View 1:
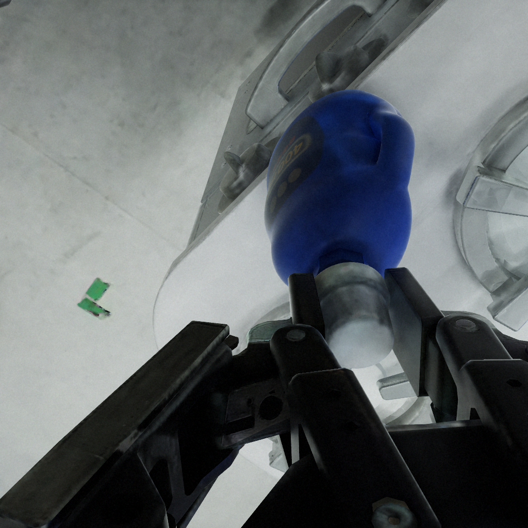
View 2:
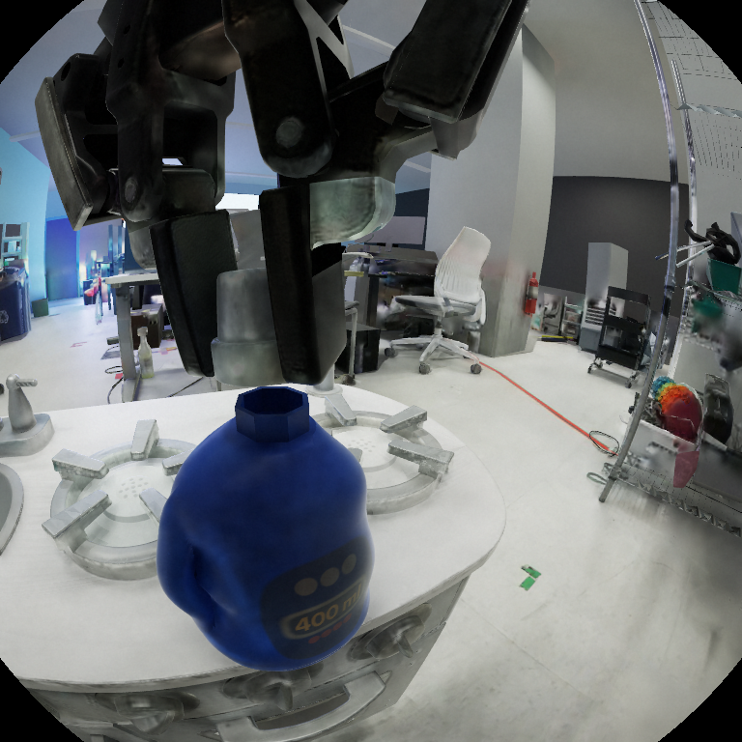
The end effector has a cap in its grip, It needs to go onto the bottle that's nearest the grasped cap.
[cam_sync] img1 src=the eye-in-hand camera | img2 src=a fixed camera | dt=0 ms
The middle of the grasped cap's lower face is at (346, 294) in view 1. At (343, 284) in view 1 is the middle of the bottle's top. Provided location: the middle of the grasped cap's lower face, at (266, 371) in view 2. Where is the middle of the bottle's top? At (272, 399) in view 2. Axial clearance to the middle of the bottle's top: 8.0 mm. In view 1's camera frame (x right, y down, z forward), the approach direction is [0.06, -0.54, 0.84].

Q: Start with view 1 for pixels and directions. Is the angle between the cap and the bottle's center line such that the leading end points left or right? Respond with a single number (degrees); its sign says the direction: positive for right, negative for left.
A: -6
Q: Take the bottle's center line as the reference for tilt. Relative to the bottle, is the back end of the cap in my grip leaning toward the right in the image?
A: Yes
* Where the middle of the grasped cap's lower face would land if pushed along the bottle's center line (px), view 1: (344, 280)
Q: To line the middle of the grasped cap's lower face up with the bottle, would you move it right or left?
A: Left
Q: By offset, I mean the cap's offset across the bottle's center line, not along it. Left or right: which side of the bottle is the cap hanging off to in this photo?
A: right
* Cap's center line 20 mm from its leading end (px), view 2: (258, 285)
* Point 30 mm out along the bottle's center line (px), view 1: (349, 346)
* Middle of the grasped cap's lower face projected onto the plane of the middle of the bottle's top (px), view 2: (267, 402)
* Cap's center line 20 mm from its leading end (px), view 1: (358, 336)
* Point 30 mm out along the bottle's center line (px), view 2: (272, 276)
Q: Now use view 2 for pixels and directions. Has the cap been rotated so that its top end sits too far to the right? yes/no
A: no
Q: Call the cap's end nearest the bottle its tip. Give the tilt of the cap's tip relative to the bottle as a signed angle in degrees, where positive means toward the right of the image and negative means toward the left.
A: +5°
